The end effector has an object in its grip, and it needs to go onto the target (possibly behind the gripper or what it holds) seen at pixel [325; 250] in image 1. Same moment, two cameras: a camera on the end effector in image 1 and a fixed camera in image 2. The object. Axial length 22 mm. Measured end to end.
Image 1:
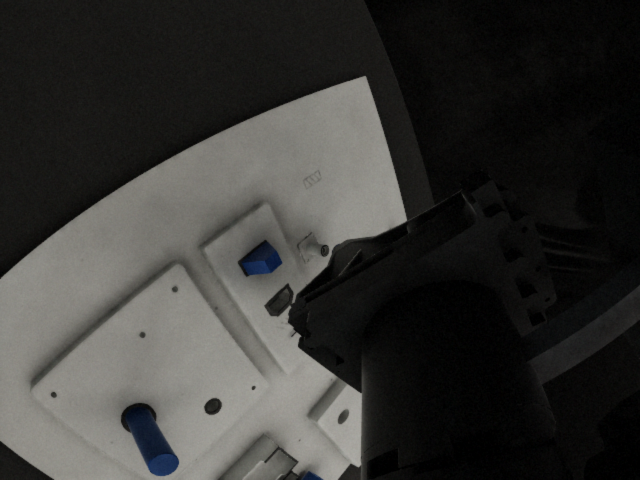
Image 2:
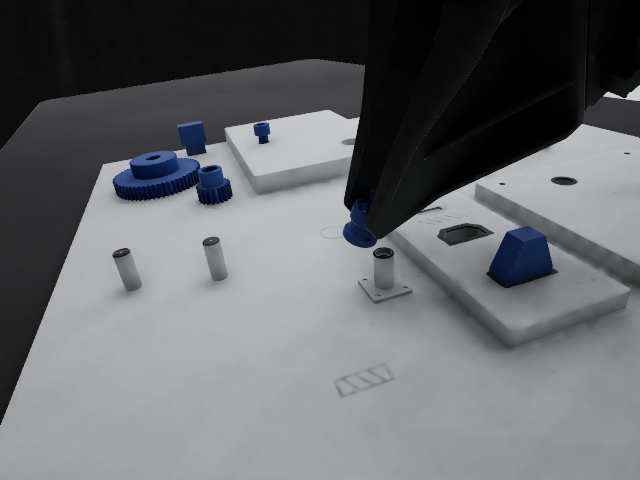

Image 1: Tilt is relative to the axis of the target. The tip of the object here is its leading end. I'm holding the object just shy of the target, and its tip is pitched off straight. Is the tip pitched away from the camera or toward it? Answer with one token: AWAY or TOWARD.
AWAY

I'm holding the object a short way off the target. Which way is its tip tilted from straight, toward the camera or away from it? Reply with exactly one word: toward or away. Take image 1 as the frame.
away

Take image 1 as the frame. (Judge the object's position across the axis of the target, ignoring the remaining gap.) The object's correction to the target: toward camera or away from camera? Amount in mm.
Toward camera, 9.9 mm.

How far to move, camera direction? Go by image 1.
9.9 mm toward the camera.

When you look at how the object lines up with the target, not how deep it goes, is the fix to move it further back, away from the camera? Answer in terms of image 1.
No
